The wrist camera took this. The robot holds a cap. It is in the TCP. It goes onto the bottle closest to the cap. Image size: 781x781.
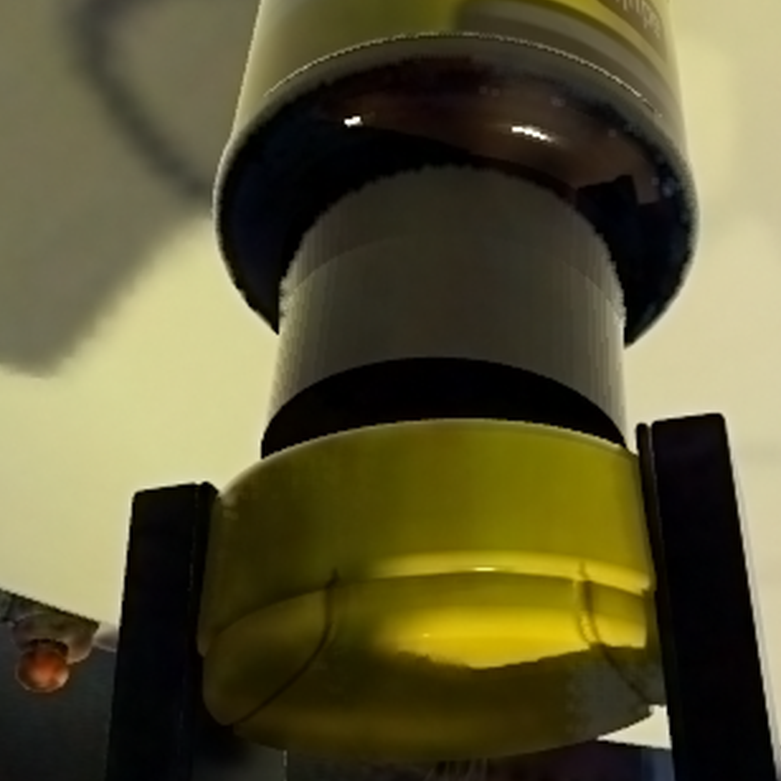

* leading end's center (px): (441, 519)
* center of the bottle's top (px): (445, 470)
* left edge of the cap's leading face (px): (211, 527)
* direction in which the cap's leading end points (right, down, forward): [-0.06, -0.81, 0.59]
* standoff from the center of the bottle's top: 0.004 m
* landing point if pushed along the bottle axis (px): (443, 483)
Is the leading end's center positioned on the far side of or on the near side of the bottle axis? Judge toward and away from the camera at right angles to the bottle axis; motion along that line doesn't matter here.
far side
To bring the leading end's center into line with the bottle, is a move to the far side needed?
no
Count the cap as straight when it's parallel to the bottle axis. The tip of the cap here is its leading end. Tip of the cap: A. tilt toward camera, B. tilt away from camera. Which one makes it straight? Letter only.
B
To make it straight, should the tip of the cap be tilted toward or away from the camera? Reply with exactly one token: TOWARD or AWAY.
AWAY
